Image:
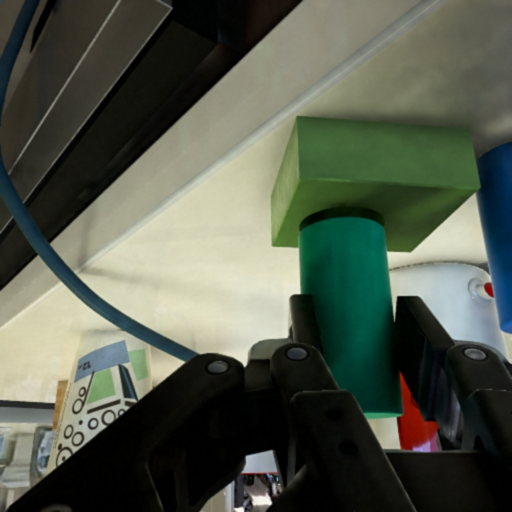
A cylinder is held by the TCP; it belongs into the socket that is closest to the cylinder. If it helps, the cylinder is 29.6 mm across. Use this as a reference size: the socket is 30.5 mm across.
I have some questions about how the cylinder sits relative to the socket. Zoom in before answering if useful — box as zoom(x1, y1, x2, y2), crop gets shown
zoom(170, 140, 470, 440)
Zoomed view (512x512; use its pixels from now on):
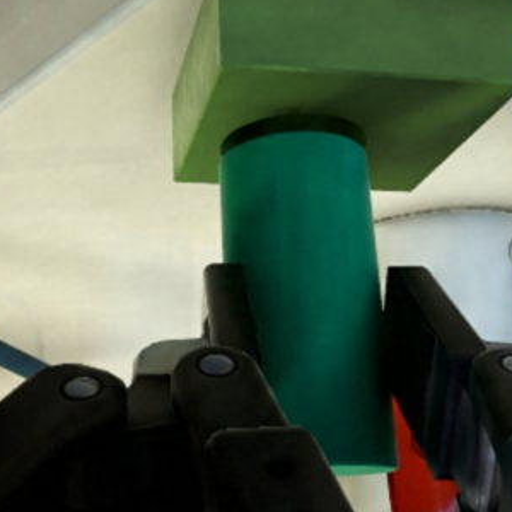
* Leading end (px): (291, 160)
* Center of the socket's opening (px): (292, 146)
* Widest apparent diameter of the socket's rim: 147 px
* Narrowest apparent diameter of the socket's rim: 60 px
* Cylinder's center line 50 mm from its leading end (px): (309, 411)
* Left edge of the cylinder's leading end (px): (219, 166)
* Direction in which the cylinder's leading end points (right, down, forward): [-0.01, -0.93, 0.36]
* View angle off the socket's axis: 65°
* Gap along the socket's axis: 5 mm
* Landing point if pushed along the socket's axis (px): (289, 136)
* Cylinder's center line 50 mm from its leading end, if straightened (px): (310, 410)
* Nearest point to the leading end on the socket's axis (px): (294, 170)

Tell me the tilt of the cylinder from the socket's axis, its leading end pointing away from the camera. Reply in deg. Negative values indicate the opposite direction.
-1

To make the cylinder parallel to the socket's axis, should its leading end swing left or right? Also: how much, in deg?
0°

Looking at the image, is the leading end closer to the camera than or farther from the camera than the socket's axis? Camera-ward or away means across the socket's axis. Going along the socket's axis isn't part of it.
Closer
